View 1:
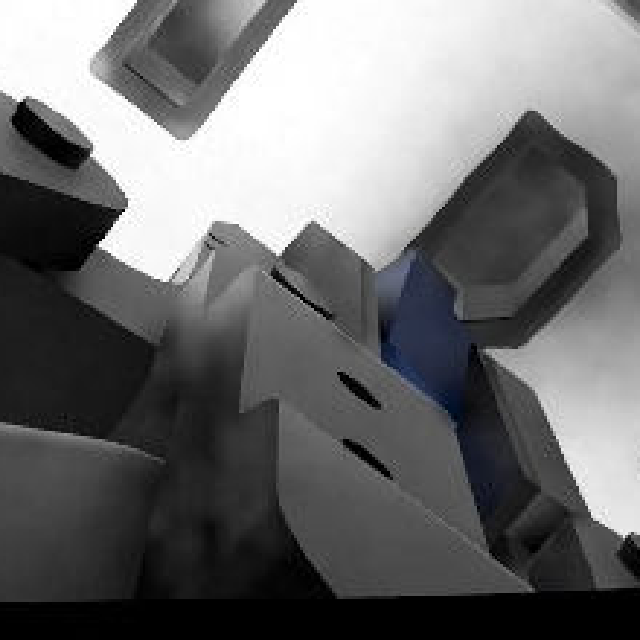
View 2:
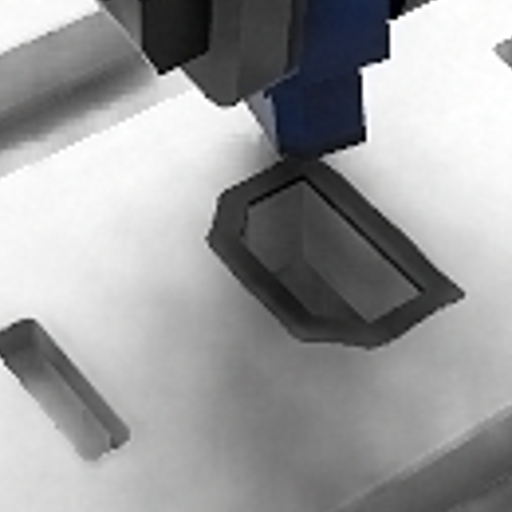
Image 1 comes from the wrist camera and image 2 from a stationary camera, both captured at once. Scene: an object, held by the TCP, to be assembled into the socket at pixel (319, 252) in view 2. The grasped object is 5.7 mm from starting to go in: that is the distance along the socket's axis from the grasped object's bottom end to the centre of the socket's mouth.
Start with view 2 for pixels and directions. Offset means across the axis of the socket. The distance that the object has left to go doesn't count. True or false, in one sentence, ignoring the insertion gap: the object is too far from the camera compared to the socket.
True, it is too far from the camera.

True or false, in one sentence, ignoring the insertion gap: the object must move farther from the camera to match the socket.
False, it must not move farther from the camera.

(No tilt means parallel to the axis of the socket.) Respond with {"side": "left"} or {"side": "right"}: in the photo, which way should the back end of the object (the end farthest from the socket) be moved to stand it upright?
{"side": "right"}

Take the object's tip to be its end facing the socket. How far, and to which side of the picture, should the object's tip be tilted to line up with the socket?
5° to the left

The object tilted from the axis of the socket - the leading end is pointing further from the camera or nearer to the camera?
nearer

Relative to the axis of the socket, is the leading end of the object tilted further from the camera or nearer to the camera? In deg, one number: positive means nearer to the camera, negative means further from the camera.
4

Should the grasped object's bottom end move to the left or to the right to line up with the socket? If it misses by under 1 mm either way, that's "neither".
right
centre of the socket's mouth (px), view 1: (509, 248)
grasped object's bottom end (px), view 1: (376, 318)
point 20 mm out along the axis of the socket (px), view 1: (505, 316)
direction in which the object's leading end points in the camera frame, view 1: [0.20, -0.40, 0.89]
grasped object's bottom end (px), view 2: (293, 105)
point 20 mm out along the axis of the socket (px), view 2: (323, 89)
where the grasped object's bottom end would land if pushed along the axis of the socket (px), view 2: (293, 149)
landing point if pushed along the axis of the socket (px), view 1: (381, 299)
